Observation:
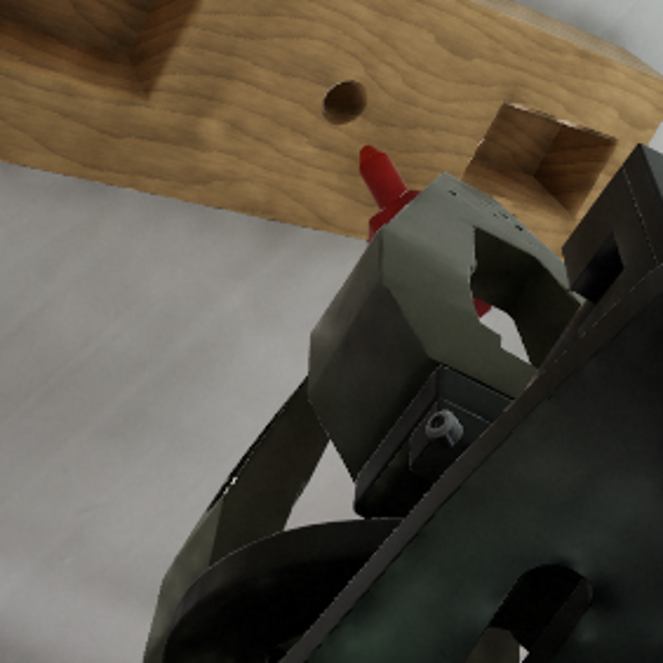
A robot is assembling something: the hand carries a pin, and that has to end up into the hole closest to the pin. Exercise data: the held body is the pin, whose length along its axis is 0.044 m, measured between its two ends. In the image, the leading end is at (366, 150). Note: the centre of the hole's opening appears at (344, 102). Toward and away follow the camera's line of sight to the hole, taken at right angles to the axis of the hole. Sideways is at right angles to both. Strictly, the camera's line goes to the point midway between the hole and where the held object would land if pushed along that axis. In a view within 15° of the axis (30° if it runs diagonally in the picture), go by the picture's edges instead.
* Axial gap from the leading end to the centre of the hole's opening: 0.0131 m
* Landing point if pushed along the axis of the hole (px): (342, 120)
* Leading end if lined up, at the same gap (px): (368, 132)
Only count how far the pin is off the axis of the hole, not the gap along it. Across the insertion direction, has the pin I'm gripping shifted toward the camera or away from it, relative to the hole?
It has shifted away from the camera.
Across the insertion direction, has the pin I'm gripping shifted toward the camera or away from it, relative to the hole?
It has shifted away from the camera.
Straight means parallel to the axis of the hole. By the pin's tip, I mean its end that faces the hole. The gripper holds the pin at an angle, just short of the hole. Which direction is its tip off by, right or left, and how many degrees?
Right, 6 degrees
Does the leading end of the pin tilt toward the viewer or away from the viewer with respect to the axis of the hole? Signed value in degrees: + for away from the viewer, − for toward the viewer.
-7
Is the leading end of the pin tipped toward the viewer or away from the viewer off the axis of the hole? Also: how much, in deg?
7° toward
